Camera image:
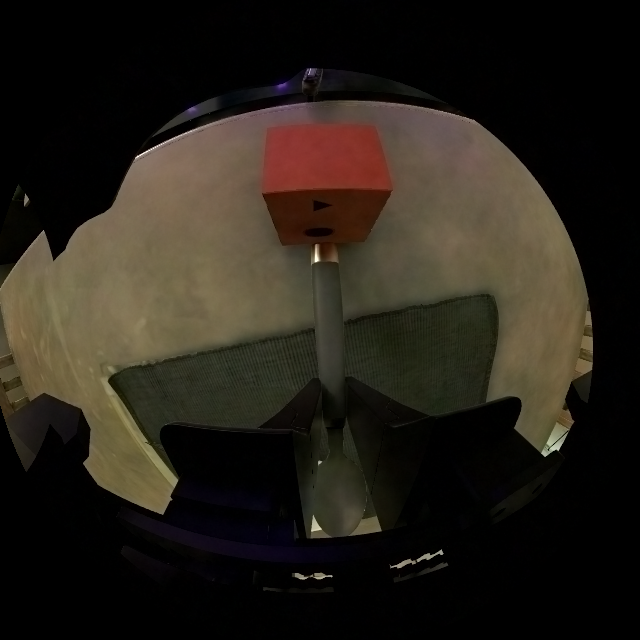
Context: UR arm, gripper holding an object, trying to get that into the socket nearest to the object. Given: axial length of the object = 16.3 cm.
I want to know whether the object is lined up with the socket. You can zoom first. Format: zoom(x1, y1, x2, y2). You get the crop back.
zoom(240, 170, 410, 340)
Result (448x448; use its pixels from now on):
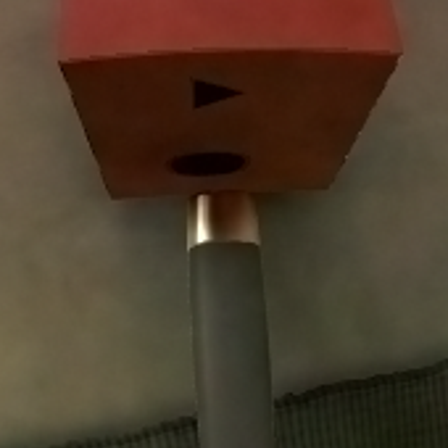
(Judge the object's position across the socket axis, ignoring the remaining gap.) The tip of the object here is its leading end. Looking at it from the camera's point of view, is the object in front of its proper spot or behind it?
front
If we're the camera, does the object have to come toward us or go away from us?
away from us
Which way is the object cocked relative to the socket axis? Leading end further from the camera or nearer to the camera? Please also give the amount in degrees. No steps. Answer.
9° further
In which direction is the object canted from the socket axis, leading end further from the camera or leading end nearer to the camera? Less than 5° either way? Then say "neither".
further
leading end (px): (220,198)
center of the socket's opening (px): (207,164)
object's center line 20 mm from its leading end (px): (226,285)
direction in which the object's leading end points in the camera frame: [-0.05, -0.98, 0.20]
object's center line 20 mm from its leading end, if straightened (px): (226,290)
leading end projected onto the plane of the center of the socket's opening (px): (217,156)
